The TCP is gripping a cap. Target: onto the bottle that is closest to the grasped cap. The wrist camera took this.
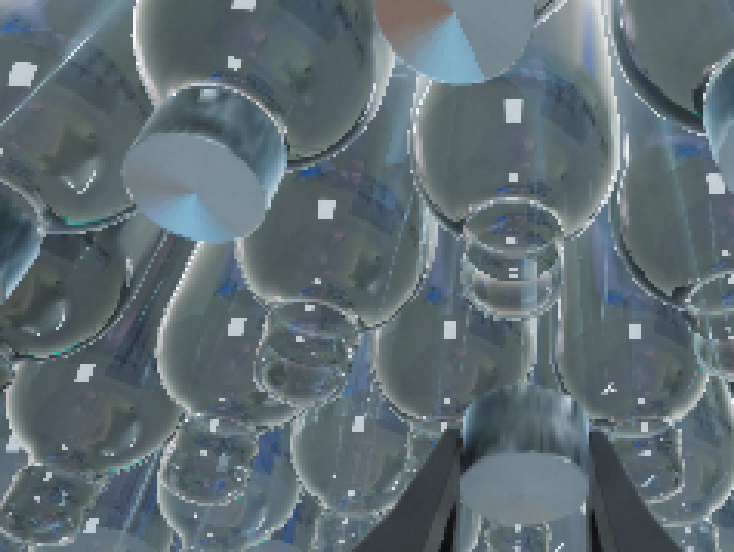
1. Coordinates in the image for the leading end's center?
(526, 424)
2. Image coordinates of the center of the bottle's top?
(512, 286)
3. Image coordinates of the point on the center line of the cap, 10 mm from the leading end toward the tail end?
(525, 463)
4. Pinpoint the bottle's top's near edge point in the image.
(512, 247)
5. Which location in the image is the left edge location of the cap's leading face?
(462, 423)
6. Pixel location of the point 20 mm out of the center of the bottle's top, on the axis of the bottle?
(510, 349)
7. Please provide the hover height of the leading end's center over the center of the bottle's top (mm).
31.3
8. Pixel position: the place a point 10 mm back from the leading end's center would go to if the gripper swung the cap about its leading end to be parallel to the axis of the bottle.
(525, 463)
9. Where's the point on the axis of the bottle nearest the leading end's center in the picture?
(509, 389)
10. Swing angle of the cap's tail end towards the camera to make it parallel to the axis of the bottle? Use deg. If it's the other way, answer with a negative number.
0
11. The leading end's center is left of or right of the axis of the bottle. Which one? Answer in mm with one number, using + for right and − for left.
3.6
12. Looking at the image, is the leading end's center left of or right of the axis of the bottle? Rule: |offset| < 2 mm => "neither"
Right
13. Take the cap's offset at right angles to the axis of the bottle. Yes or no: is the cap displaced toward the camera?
No
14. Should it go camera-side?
Yes.
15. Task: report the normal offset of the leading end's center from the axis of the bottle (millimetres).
13.1
